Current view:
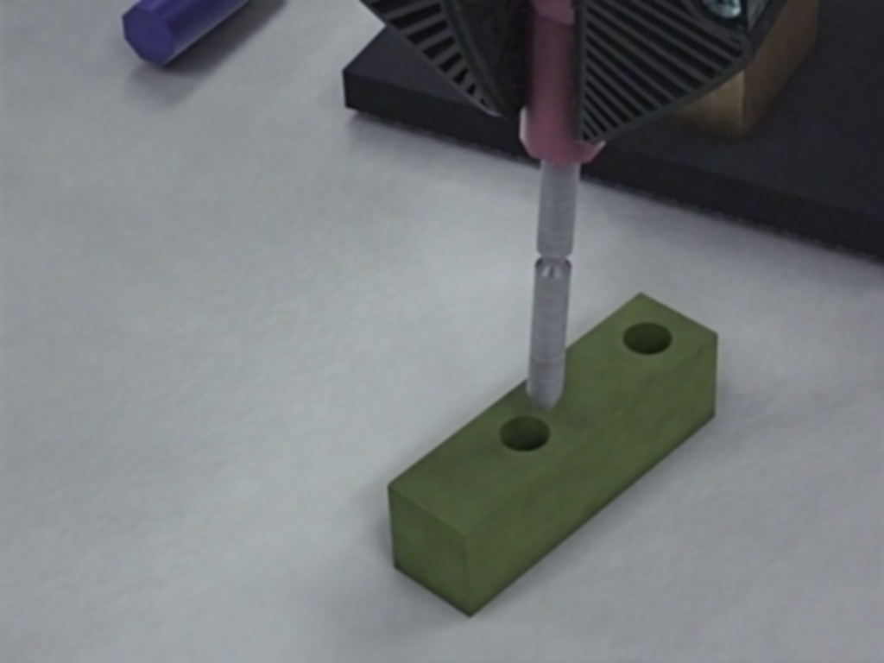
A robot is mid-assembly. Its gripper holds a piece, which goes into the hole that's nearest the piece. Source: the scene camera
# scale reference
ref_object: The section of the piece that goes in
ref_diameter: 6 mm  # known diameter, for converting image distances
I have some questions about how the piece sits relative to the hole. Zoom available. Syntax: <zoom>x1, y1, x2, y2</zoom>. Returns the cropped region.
<zoom>440, 290, 690, 540</zoom>
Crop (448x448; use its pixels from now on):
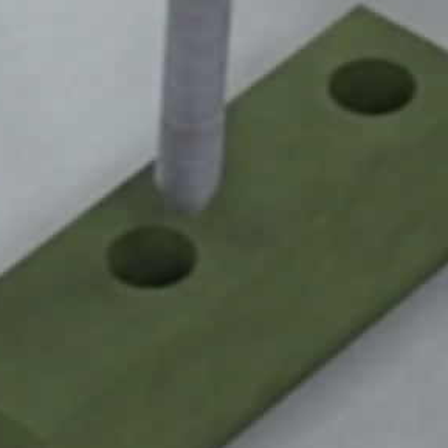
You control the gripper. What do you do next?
Tilt the piece's tail end 4° left, pivoting on its bottom. Move the piece 3.3 mm left. Then slide it straight in.
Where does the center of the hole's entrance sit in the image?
(151, 257)
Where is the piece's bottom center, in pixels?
(185, 206)
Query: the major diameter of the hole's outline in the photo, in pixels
93
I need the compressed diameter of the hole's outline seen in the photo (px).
63
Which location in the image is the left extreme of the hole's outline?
(104, 258)
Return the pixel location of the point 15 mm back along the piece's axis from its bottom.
(193, 86)
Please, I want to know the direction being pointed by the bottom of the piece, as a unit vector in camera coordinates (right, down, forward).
[-0.02, 0.75, 0.66]
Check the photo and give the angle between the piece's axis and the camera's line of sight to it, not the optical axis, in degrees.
47
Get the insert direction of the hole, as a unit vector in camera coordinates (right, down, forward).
[0.05, 0.76, 0.65]
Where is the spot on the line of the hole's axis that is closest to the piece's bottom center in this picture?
(149, 205)
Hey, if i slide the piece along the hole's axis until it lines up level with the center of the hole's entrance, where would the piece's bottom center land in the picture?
(186, 258)
